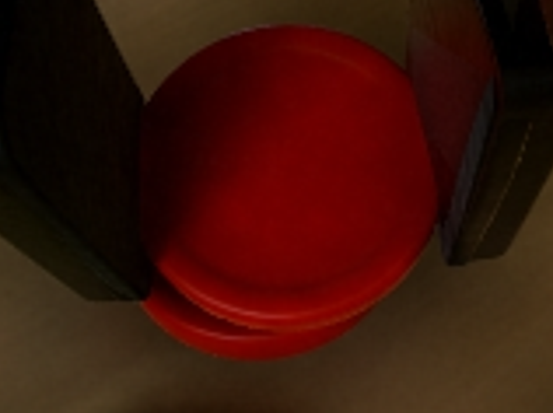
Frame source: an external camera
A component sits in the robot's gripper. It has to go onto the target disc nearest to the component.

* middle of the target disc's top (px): (256, 206)
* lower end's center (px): (287, 180)
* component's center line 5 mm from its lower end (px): (282, 162)
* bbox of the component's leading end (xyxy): [137, 46, 440, 333]
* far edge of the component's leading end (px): (263, 49)
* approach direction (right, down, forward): [0.01, 0.65, 0.76]
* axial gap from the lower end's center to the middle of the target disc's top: 4 mm
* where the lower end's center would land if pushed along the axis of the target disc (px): (290, 203)
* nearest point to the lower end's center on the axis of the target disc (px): (251, 183)
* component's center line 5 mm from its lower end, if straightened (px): (283, 150)
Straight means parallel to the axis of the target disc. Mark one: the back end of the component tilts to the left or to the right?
left
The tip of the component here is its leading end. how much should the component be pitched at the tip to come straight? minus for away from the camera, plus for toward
+16°
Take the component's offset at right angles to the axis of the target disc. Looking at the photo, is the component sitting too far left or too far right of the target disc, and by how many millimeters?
Too far right, 4 mm
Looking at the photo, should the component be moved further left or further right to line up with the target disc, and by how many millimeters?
Further left, 4 mm
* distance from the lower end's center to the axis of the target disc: 4 mm
